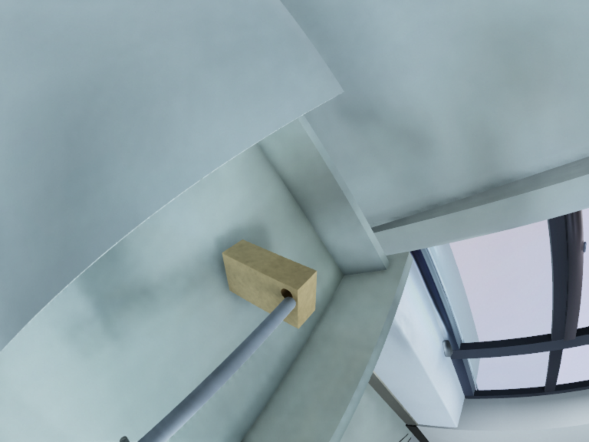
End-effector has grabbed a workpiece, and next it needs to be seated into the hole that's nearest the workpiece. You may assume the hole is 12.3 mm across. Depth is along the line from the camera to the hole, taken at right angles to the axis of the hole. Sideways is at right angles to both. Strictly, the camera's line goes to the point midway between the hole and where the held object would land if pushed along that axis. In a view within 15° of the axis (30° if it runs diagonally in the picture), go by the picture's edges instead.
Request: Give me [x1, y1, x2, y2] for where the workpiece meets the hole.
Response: [240, 270, 340, 370]
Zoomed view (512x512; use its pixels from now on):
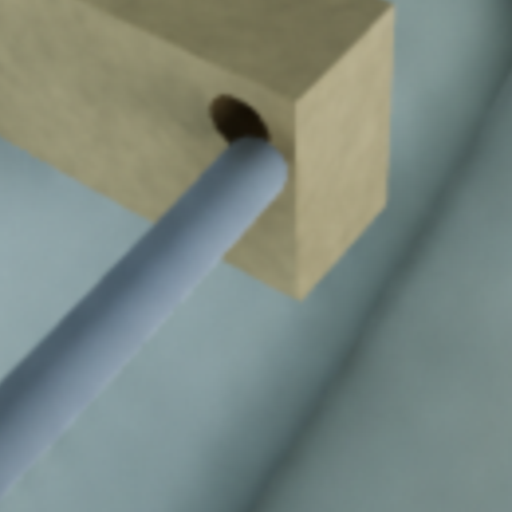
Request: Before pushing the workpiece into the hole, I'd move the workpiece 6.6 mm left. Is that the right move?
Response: Not yet. Tilt the workpiece's rear end 2° left and 5° to the far side, pivoting on its leading end. Then make that move, and slide it straight in.
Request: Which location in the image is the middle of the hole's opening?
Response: (239,125)
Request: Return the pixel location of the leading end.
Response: (262,158)
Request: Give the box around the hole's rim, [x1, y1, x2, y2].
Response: [209, 95, 270, 155]
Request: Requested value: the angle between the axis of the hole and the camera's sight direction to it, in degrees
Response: 56°
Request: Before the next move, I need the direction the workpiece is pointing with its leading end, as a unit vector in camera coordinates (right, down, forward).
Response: [0.51, -0.38, 0.77]
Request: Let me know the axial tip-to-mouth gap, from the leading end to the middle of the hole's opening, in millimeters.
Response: 1.7 mm
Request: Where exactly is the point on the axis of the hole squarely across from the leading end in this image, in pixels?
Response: (233,131)
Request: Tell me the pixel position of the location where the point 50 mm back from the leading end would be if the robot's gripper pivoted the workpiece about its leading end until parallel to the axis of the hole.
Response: (62,355)
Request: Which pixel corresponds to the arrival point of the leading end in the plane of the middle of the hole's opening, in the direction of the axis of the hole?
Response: (268,153)
